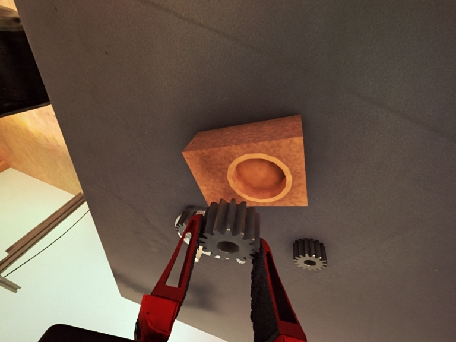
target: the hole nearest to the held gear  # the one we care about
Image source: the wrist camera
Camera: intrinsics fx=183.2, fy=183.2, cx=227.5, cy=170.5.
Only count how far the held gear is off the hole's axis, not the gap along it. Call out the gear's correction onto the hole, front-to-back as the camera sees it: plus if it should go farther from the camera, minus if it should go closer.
-9.4 mm

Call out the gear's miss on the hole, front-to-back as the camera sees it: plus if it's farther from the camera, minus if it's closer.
+9.4 mm

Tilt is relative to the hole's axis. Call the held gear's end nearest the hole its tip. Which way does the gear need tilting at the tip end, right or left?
Right

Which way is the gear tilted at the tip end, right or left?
Left

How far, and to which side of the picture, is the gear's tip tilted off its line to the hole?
7° to the left

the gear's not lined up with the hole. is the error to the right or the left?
to the left

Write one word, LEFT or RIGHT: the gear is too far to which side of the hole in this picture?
LEFT

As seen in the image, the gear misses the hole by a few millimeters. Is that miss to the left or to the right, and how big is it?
To the left, 12.9 mm
